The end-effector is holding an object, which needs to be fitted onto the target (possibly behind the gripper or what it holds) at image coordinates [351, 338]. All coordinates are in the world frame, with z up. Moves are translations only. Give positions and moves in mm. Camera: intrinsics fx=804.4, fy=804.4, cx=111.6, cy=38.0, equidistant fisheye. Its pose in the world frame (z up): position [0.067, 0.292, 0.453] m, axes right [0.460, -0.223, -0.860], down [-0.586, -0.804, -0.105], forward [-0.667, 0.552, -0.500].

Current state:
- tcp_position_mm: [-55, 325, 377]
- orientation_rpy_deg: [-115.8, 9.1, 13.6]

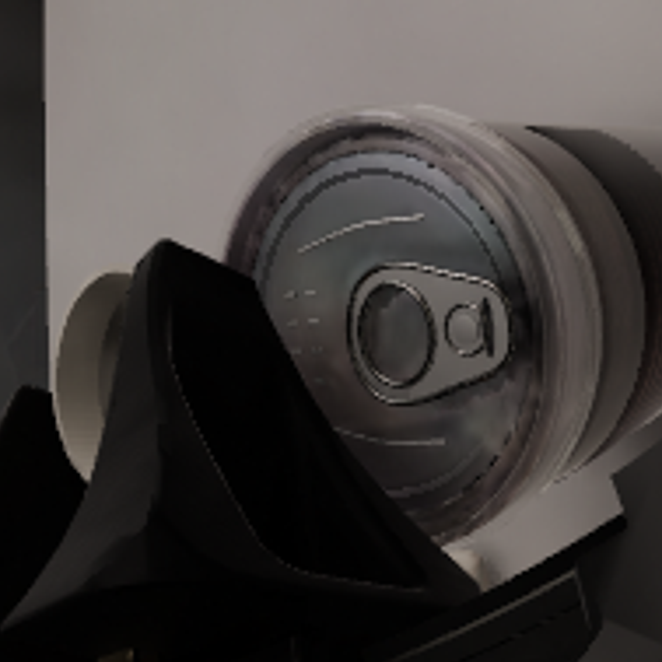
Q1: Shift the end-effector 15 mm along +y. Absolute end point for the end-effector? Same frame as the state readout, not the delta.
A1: [-55, 340, 377]
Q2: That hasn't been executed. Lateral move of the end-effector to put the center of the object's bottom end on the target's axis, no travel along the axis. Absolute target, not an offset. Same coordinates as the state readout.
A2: [-23, 320, 377]
